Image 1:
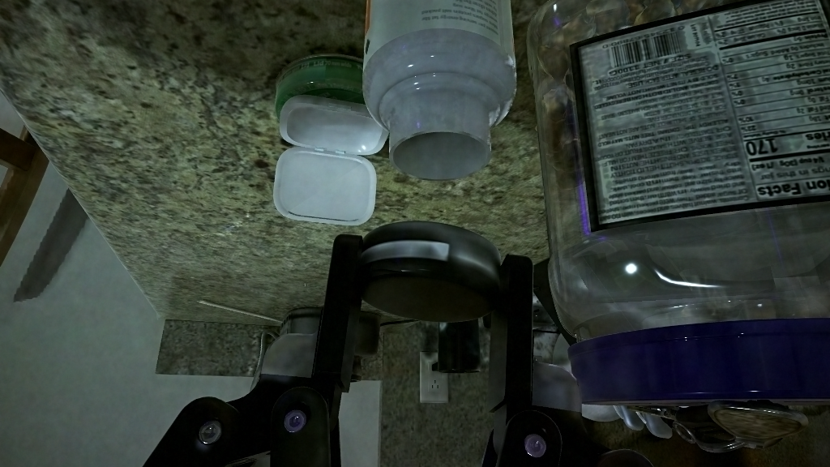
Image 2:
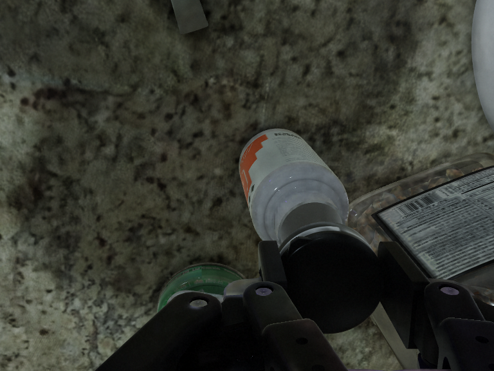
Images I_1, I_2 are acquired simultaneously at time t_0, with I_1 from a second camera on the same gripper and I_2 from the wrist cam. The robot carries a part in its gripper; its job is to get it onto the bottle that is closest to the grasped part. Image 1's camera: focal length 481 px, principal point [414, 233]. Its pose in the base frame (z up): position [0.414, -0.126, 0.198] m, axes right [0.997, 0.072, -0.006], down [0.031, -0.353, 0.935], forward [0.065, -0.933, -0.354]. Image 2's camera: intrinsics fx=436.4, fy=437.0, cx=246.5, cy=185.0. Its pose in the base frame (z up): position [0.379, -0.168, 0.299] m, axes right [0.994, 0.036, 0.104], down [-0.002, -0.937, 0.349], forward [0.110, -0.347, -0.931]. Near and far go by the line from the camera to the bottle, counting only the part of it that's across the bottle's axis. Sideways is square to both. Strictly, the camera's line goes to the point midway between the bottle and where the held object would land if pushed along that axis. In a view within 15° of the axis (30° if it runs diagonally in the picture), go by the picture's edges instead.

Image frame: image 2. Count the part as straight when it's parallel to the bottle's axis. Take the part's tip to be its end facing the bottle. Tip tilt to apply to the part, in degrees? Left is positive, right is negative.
+3.2°
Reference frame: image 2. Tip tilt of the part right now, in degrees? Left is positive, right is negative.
-3.2°
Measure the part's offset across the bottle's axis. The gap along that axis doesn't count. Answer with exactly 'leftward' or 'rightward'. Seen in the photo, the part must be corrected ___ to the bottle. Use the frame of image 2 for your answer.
rightward
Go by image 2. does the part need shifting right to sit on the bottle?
yes
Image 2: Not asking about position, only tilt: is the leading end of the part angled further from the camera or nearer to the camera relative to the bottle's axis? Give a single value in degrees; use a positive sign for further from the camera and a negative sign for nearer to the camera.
8.5
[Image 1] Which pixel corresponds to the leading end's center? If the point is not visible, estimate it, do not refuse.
[430, 253]
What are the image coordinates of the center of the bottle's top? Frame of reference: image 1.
[439, 157]
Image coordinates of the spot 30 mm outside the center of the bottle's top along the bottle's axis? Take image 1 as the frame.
[441, 249]
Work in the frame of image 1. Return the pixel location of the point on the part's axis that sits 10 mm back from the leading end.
[426, 286]
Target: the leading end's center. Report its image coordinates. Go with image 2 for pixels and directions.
[323, 269]
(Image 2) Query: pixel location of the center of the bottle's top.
[311, 231]
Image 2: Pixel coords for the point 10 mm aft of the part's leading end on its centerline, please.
[327, 281]
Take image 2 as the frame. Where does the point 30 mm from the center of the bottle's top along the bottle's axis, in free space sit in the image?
[330, 266]
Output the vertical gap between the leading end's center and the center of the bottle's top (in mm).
31.1
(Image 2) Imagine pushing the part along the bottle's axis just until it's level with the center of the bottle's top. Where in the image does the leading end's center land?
[305, 233]
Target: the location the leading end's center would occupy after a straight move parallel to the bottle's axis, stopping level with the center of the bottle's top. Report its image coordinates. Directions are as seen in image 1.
[429, 158]
